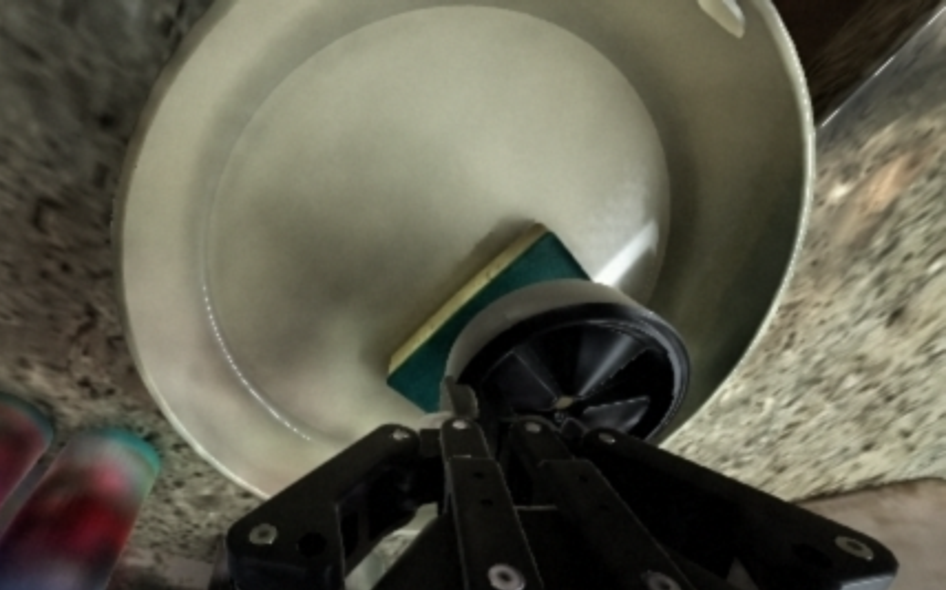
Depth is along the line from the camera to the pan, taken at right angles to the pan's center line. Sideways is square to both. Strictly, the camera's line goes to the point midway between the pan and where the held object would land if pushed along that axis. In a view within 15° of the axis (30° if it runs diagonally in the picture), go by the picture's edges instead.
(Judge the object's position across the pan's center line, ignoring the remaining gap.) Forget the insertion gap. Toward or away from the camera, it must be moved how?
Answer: Toward the camera
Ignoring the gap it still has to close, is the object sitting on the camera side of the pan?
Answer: No
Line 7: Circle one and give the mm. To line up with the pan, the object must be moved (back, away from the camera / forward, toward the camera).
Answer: Forward, toward the camera, 26.3 mm
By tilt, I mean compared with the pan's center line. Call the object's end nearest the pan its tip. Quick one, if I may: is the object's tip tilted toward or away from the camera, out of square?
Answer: Away
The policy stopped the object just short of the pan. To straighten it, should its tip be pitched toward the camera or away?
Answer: Its tip should be pitched toward the camera.
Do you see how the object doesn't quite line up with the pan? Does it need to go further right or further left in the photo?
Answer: It needs to go further left.
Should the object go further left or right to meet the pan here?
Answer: left
